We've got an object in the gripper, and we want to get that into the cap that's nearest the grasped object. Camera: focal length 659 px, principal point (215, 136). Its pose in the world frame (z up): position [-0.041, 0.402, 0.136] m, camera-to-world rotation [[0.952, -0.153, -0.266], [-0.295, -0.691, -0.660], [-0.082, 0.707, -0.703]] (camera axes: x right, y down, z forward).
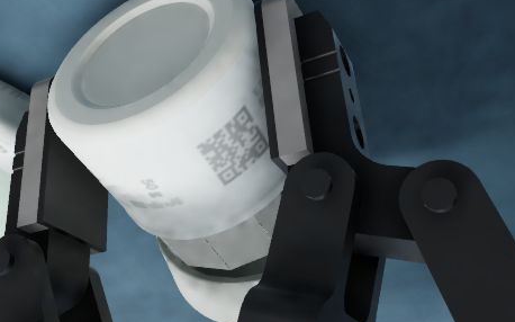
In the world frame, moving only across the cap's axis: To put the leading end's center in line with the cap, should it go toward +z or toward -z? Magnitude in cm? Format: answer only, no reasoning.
-z, 0.2 cm
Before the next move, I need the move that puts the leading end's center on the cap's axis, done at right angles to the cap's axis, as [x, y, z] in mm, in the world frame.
[0.4, -0.1, -1.9]
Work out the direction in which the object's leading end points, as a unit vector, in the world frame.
[0.15, -0.99, -0.02]
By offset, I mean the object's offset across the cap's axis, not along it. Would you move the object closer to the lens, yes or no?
No
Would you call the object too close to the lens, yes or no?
Yes
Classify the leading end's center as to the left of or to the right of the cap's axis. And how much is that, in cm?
Left, 0.1 cm
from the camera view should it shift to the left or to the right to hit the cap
to the right
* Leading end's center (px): (240, 189)
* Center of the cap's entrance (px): (248, 200)
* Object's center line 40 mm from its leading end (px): (162, 78)
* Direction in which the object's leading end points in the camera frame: [0.44, 0.64, 0.63]
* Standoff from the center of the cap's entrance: 0.7 cm
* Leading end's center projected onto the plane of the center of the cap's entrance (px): (247, 206)
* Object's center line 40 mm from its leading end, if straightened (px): (190, 63)
